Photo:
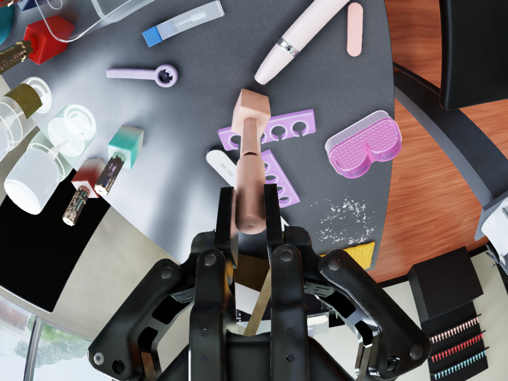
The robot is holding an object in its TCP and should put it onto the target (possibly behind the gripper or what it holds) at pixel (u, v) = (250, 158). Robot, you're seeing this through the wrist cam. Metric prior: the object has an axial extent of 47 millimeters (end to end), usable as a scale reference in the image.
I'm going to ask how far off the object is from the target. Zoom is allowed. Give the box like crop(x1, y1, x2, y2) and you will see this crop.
crop(180, 140, 280, 240)
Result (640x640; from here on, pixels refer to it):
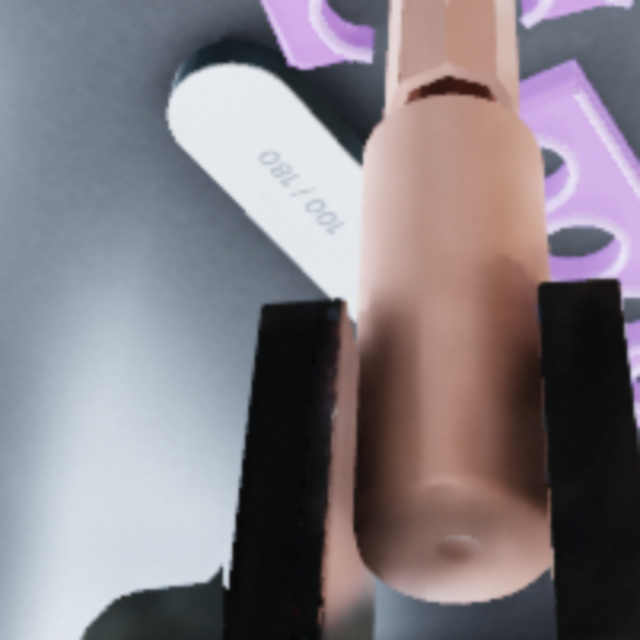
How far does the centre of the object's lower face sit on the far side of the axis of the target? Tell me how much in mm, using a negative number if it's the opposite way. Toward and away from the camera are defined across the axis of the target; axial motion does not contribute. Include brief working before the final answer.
Leading end at [452, 166], target at [451, 117]
Gap along the axis ≈ 4.8 mm
Pushed straight on, it lands at [452, 135]
Its miss has a component of 17.8 px to the far side
Scale that way ≈ 7.54 px/mm
Offset = 17.8 / 7.54 = 2.4 mm
Answer: 2.4
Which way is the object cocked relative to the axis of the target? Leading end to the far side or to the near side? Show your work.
Leading end at [452, 166]
30 mm back along its center line: [455, 388]
If it were straight, that would be at [452, 394]
The difference has a component of 6.1 px to the near side
At about 7.52 px/mm, that's 6.1 / 7.52 = 0.8 mm
Its rear end leans asin(0.8 / 30) = 2° that way, so its leading end points to the far side
Answer: Far side
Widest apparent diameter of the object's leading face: 179 px
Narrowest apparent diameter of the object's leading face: 137 px
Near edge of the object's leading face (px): [452, 94]
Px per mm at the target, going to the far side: 7.6
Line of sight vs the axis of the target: 39 degrees
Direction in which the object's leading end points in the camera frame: [-0.02, -0.71, 0.70]
